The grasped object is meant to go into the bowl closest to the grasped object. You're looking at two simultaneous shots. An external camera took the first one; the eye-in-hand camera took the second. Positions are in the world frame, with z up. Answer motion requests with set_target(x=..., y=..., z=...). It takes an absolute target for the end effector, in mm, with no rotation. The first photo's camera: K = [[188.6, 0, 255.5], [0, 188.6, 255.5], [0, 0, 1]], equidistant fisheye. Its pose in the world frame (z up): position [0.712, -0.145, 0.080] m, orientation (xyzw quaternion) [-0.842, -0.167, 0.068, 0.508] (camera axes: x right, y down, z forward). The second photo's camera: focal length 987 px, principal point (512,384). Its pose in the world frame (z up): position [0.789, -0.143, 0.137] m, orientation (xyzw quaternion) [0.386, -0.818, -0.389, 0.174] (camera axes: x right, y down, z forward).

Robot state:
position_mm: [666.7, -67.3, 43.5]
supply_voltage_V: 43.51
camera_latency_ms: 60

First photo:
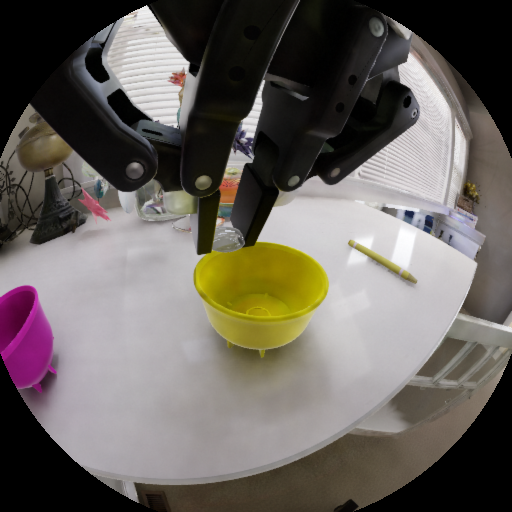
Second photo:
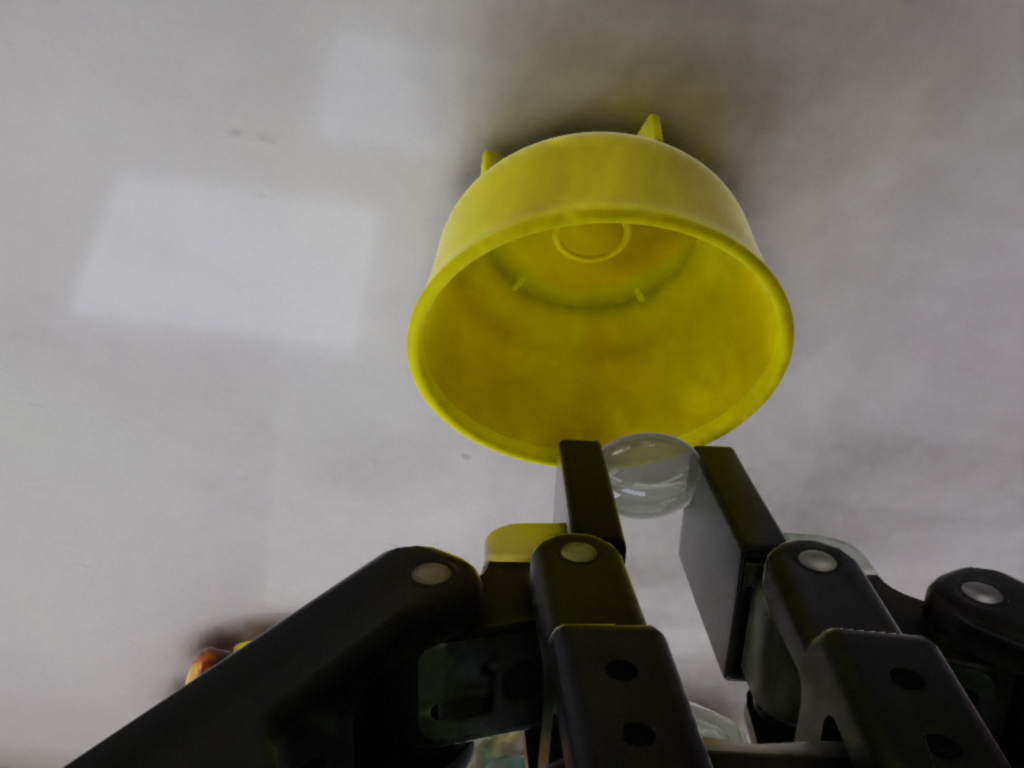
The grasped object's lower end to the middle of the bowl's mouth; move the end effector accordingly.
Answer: set_target(x=688.5, y=-73.9, z=39.4)
